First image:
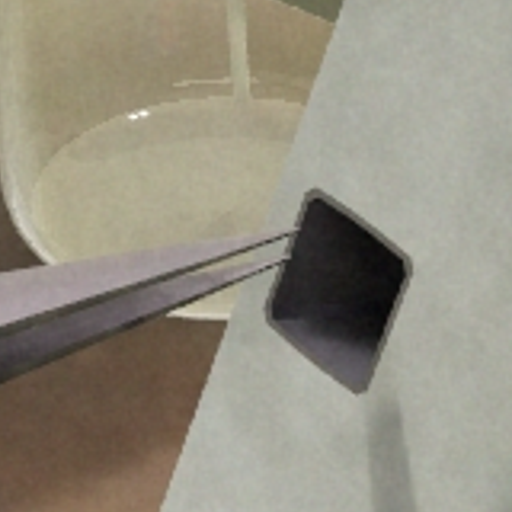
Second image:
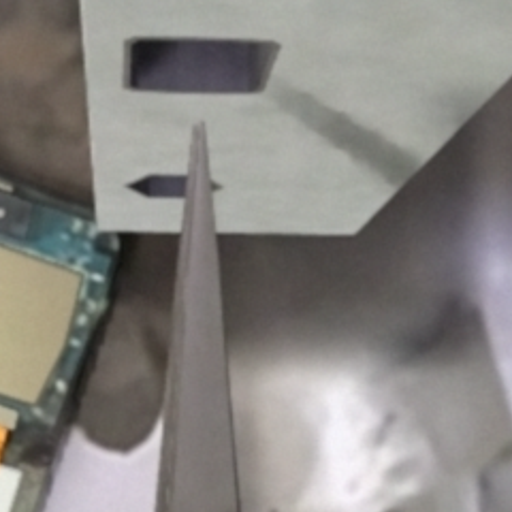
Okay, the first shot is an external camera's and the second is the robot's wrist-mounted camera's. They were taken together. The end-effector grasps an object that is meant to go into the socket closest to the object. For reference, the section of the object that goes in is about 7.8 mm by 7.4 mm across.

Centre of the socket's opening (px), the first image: (336, 290)
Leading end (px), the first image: (293, 243)
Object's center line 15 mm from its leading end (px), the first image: (155, 282)
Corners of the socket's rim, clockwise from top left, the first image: (313, 190), (410, 263), (359, 392), (266, 317)
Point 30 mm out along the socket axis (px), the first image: (75, 300)
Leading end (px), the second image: (198, 122)
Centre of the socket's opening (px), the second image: (197, 67)
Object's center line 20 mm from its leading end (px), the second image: (197, 334)
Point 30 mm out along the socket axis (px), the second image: (199, 368)
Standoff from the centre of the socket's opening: 7 mm
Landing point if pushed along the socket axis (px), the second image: (198, 48)
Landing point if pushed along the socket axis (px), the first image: (351, 242)

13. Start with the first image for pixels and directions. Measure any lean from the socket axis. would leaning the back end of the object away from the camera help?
no

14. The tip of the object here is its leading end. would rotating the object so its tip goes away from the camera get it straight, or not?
yes

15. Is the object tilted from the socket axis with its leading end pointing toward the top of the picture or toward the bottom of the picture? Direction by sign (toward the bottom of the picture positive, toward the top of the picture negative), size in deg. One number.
-12

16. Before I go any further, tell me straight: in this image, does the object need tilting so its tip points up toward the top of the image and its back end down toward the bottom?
No

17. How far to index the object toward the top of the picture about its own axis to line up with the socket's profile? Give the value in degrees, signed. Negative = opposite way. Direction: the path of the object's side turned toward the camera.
8

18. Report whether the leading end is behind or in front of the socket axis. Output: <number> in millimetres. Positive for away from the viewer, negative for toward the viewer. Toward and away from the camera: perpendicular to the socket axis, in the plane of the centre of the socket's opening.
-2

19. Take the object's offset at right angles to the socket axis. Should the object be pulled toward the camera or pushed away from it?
pushed
